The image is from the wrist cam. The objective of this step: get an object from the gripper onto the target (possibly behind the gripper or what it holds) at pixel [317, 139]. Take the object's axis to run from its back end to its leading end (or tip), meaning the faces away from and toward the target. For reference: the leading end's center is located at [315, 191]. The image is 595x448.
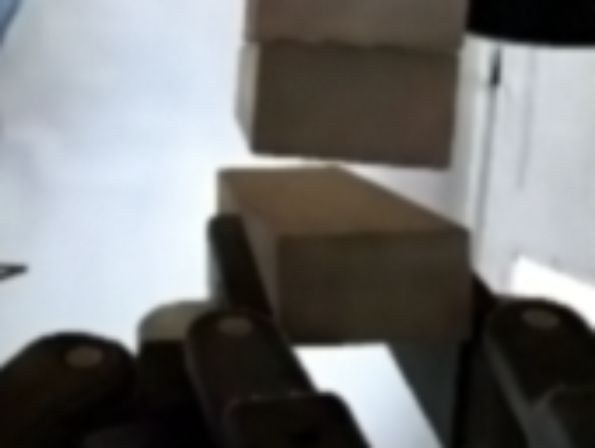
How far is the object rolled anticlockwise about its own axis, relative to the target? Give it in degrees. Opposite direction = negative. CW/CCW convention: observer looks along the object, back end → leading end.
-5
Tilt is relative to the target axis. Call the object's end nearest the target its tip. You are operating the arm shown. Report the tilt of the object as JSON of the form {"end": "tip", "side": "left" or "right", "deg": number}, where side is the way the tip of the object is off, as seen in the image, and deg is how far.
{"end": "tip", "side": "left", "deg": 6}
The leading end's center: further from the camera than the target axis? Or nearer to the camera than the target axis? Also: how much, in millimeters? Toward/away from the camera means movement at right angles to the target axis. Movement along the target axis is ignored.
Unclear from this view: probably between 13.0 mm nearer and 17.0 mm further. I'd look again from closer, or from another side.
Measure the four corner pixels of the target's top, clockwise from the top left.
[231, 117], [362, 127], [455, 173], [246, 157]
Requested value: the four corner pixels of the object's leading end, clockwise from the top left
[215, 168], [339, 163], [472, 228], [276, 235]
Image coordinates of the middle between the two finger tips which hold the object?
[312, 269]
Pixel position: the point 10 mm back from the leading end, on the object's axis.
[316, 252]
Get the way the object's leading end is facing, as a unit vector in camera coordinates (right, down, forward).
[-0.03, -1.00, -0.07]
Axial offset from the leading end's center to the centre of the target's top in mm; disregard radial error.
8.5 mm
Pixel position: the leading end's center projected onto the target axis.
[312, 191]
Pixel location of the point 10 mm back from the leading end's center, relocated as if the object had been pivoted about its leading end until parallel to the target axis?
[309, 252]
